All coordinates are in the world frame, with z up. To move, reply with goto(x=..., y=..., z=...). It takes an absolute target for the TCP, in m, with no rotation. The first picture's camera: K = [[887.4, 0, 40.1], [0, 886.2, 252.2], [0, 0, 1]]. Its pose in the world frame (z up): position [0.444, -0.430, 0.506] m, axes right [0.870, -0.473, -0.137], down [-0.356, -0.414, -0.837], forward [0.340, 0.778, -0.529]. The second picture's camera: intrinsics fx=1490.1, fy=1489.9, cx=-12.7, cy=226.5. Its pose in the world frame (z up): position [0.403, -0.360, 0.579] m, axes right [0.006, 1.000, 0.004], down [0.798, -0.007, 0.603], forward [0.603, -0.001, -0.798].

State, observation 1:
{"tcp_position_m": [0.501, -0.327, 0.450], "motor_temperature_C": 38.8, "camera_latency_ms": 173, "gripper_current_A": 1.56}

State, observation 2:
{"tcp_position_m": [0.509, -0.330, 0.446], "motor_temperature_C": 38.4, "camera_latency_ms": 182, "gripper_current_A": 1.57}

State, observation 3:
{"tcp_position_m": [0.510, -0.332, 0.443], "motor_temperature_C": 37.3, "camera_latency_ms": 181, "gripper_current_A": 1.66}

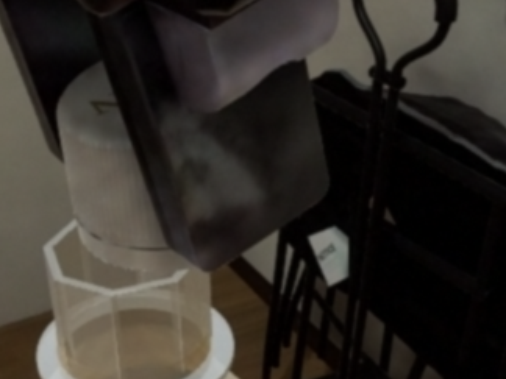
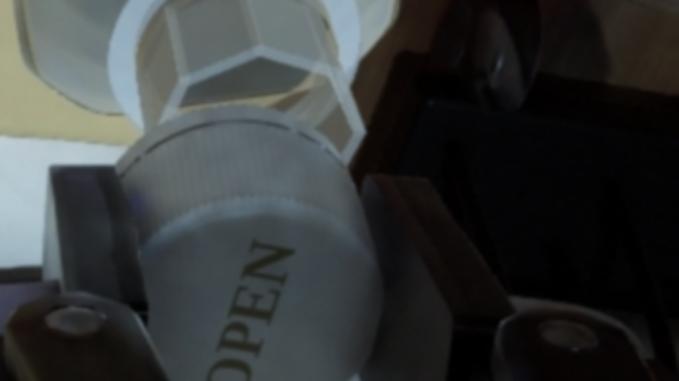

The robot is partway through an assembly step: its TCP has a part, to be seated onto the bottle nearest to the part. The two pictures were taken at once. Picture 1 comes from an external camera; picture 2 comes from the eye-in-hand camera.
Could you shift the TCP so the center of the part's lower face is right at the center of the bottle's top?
goto(x=0.502, y=-0.328, z=0.437)
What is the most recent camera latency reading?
181 ms
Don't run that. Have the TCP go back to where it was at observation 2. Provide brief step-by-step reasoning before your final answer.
Now at [0.510, -0.332, 0.443]
Move by [-0.001, 0.002, 0.003]
x: 0.510 - 0.001 = 0.509
y: -0.332 + 0.002 = -0.330
z: 0.443 + 0.003 = 0.446
=> goto(x=0.509, y=-0.330, z=0.446)
